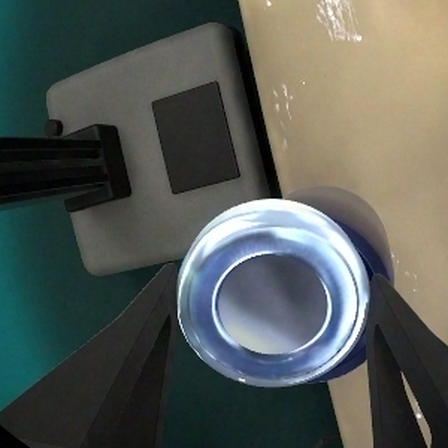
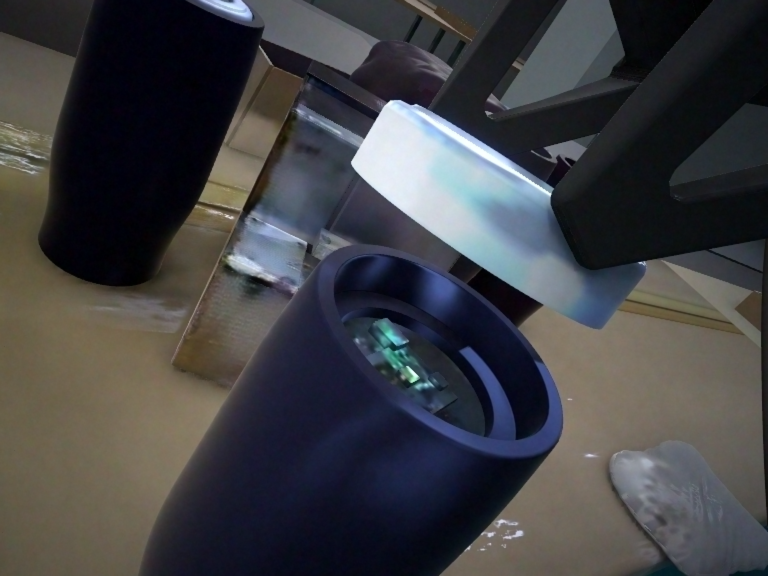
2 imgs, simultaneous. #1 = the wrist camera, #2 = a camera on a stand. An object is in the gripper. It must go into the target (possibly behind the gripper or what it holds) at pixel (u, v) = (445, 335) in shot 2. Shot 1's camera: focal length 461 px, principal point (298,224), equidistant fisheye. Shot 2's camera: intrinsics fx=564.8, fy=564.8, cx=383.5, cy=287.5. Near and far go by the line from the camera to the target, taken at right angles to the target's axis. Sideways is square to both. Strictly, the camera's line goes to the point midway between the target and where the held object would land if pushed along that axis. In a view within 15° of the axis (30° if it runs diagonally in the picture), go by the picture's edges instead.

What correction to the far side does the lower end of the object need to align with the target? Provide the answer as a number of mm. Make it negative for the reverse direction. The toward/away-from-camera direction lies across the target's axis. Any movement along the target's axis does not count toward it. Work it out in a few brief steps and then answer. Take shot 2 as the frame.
Shot 2: leading end at (476,240), target at (445,335)
Shot 1: leading end at (272,289), target at (301,303)
Let g be the gap along the axis, d the offset away from shot 2's camera, and s the offset to the right in shot 2
s ≈ -7.5 mm
In shot 2 it looks 19.3 mm out along the axis: 0.89 g + 0.46 d + 0.01 s = 19.3
In shot 1 it looks -10.4 mm across the axis (right is positive): 0.95 d - 0.31 s = -10.4
Solving: g = 28.7 mm, d = -13.4 mm
Final answer: 13.4

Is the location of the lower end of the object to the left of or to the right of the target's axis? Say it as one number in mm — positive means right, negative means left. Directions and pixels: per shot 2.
-7.5

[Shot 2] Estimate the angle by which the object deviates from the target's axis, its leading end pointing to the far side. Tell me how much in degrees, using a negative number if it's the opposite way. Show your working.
Leading end at (476,240)
10 mm back along its center line: (504,198)
If it were straight, that would be at (505,200)
The difference has a component of 2.6 px to the far side
At about 1.21 px/mm, that's 2.6 / 1.21 = 2.1 mm
Its rear end leans asin(2.1 / 10) = 12° that way, so its leading end points to the near side
Final answer: -12
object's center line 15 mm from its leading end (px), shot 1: (273,308)
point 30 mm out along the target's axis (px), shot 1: (289,331)
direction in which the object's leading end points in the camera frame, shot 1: [-0.06, -0.25, 0.97]
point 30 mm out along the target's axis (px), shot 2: (518,242)
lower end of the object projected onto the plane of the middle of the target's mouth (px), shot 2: (403,337)
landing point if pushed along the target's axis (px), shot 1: (286,268)

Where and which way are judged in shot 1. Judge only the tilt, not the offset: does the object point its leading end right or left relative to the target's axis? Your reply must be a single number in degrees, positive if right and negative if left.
-13

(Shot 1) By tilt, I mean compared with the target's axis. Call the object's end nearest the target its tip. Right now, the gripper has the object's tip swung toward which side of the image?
Left
